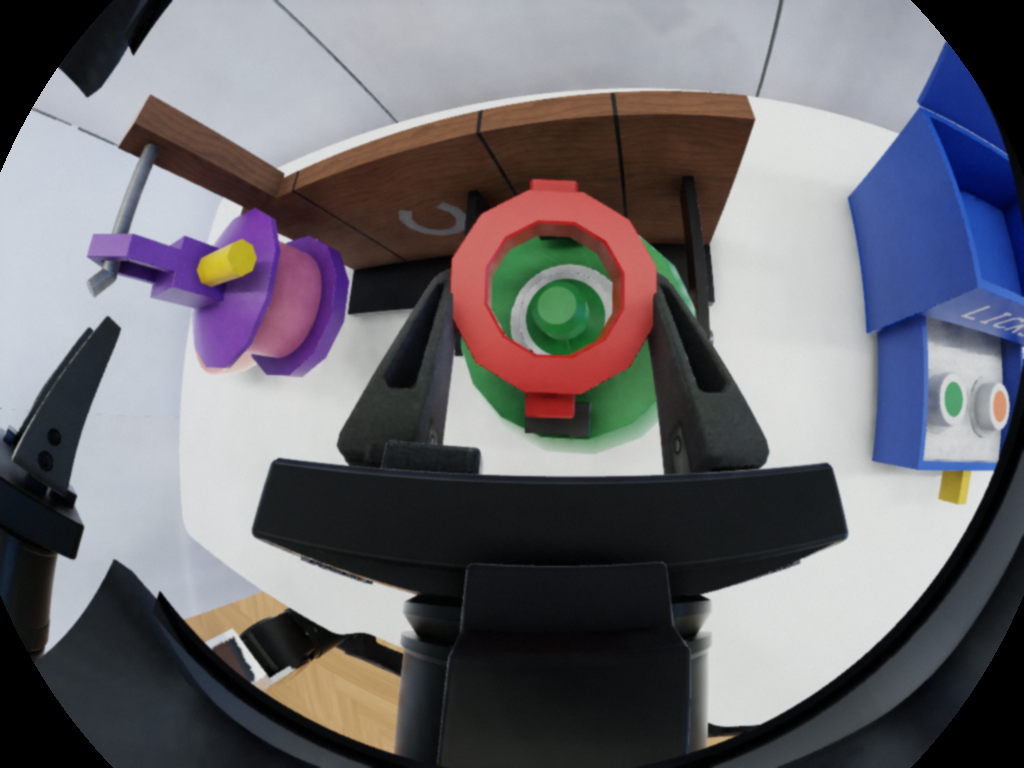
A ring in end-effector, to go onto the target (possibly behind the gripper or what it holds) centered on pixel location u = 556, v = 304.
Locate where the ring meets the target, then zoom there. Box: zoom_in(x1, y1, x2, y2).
zoom_in(400, 140, 770, 510)
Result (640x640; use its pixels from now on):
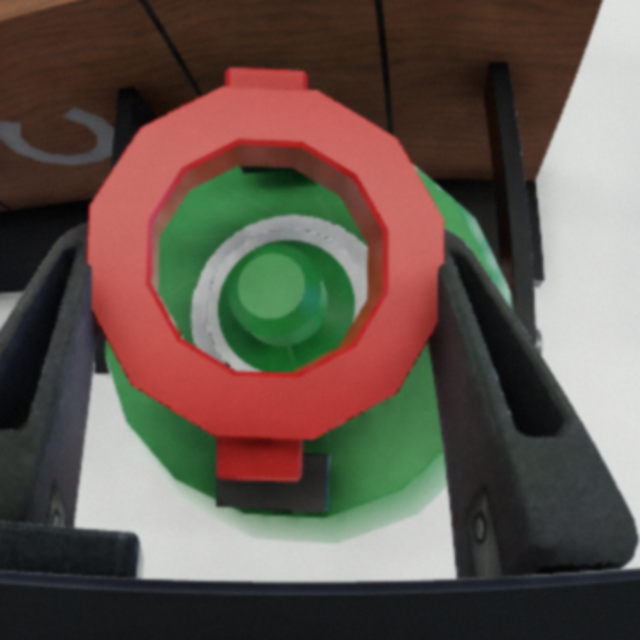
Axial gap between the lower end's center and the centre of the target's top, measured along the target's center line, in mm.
10 mm
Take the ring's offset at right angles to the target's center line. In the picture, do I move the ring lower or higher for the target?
Move it lower in the picture.
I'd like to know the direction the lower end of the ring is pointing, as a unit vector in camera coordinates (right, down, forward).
[0.04, -0.08, 1.00]
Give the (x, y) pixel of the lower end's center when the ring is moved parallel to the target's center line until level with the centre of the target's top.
(274, 282)
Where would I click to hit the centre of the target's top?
(271, 285)
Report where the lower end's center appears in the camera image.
(263, 267)
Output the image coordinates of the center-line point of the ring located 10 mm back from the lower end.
(267, 258)
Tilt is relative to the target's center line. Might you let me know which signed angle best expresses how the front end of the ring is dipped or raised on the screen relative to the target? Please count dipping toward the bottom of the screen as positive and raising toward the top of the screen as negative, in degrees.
-9°
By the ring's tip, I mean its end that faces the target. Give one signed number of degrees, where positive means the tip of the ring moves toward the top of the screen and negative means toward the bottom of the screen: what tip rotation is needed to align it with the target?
-9
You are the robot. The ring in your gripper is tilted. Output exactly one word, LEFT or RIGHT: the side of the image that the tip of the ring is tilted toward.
LEFT
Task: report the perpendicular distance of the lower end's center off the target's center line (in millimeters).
1 mm
